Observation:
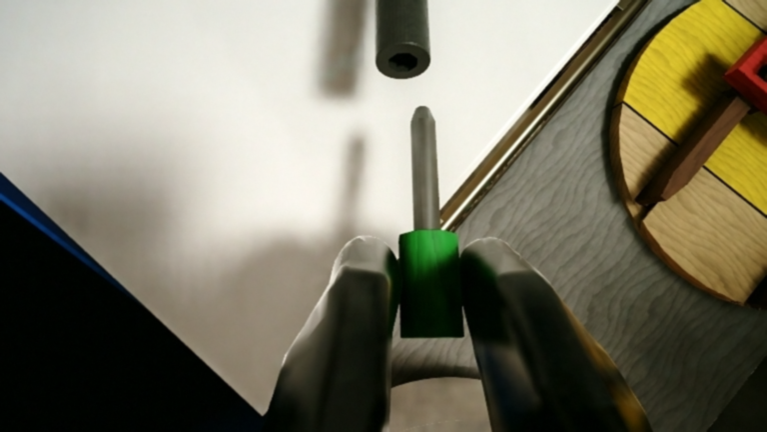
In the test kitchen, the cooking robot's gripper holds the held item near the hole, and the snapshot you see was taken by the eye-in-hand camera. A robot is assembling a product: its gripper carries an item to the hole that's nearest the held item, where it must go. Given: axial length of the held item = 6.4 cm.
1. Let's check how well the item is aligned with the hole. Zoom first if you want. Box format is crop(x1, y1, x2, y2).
crop(330, 20, 550, 240)
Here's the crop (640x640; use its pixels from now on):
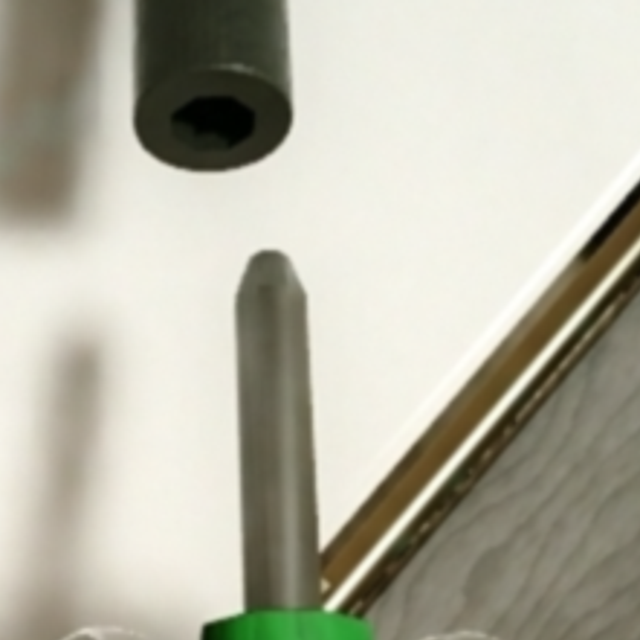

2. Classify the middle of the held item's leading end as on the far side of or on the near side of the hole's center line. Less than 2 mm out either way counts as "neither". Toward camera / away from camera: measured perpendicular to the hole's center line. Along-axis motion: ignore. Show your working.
Leading end at [268, 258], hole at [212, 124]
Gap along the axis ≈ 10.4 mm
Pushed straight in, it lands at [264, 169]
Its miss has a component of 48.1 px to the far side
Scale that way ≈ 6.22 px/mm
Offset = 48.1 / 6.22 = 7.7 mm
Answer: far side

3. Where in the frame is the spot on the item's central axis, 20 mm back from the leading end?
[275, 442]

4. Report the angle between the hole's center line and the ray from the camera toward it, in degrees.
53

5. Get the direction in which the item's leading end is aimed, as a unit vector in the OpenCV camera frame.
[-0.01, -0.95, 0.30]
